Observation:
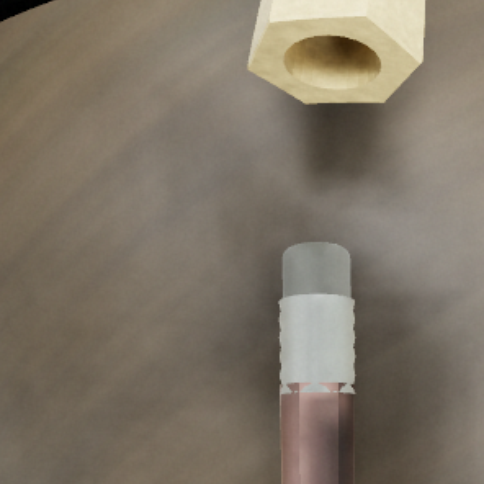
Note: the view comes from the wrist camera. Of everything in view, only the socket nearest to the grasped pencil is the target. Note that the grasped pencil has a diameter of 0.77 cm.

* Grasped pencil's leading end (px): [316, 248]
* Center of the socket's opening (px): [332, 63]
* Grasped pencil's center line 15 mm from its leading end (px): [317, 384]
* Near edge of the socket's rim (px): [335, 35]
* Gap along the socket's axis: 0.0269 m
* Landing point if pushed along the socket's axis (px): [337, 63]
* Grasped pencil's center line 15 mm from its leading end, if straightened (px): [302, 382]

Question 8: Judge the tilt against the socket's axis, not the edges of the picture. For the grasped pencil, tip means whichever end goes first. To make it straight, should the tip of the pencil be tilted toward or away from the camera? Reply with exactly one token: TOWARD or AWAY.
AWAY
